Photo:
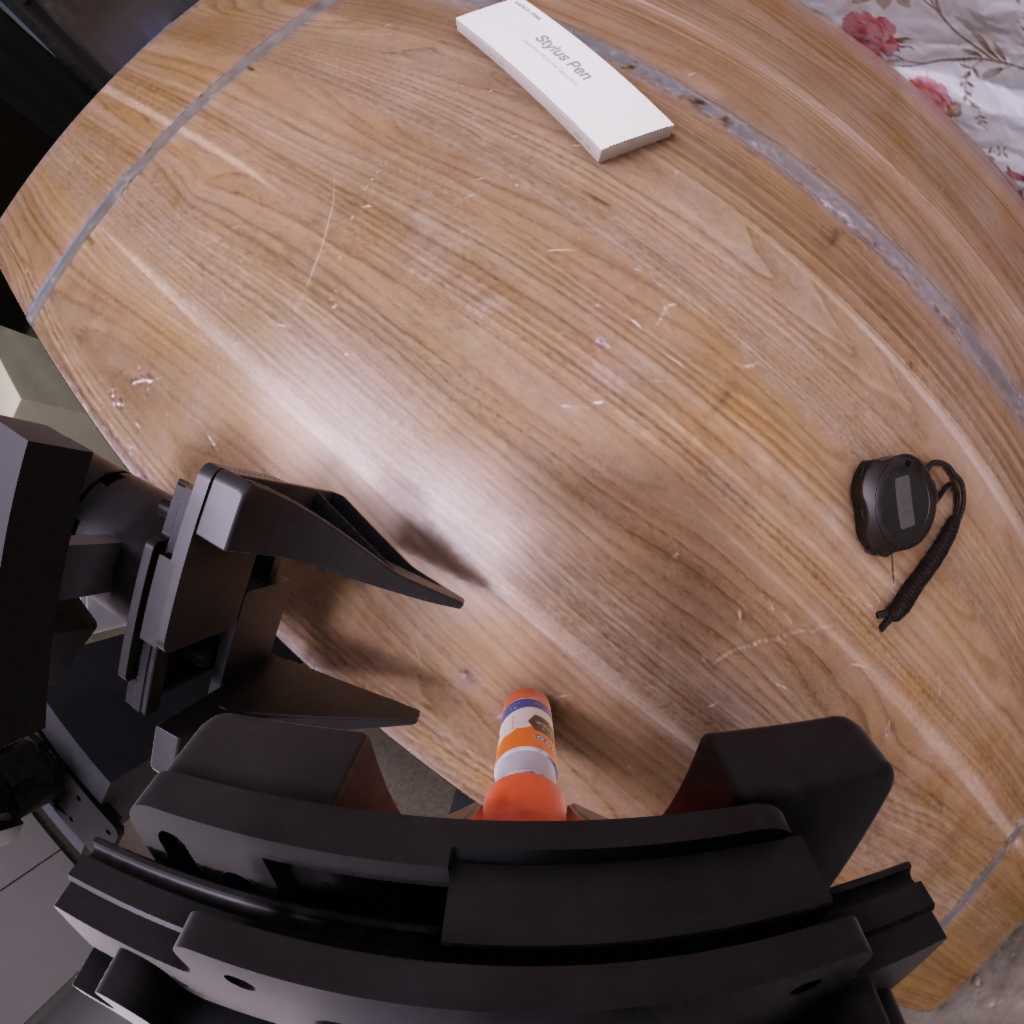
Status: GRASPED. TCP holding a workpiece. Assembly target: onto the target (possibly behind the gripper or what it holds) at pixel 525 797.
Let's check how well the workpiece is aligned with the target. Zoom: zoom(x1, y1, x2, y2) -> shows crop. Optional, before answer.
zoom(430, 680, 610, 860)
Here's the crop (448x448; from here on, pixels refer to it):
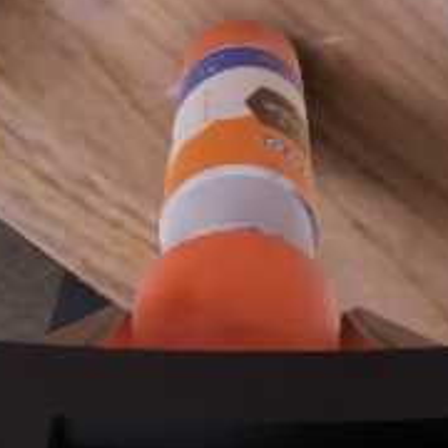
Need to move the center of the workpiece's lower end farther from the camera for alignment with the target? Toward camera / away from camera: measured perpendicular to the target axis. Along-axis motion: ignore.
yes
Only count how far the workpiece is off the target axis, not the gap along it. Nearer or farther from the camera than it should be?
nearer
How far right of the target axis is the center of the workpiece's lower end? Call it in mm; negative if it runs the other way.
-0.4
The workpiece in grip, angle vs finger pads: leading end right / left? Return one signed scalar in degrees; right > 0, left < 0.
0.0
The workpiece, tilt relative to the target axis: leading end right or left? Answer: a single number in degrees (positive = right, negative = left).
-0.7
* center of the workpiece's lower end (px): (234, 313)
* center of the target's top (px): (237, 291)
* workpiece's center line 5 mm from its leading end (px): (234, 332)
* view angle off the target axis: 31.3°
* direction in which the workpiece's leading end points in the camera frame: [0.02, 0.03, 1.00]
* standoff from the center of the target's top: 24.3 mm
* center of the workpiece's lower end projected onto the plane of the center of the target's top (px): (236, 231)
